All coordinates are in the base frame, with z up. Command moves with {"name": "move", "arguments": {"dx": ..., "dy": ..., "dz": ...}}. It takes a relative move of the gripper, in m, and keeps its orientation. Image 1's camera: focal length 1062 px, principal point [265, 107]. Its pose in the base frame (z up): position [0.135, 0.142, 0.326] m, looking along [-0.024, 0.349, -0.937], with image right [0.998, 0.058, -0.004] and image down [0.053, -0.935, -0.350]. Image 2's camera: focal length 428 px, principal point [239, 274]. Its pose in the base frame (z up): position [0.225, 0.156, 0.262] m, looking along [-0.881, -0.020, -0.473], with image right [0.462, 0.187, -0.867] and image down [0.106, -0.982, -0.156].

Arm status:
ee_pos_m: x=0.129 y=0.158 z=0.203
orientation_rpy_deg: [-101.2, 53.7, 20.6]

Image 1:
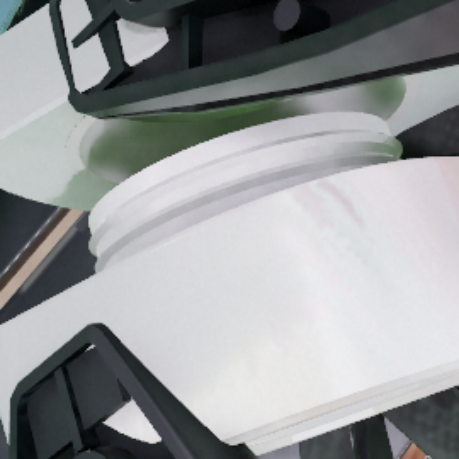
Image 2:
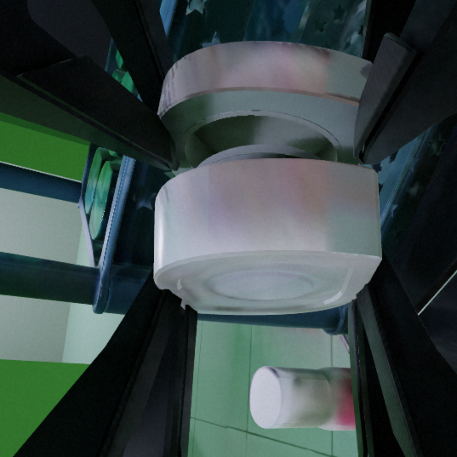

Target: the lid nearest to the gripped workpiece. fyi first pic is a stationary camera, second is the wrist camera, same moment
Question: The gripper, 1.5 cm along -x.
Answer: {"name": "move", "arguments": {"dx": -0.015, "dy": 0.000, "dz": 0.000}}
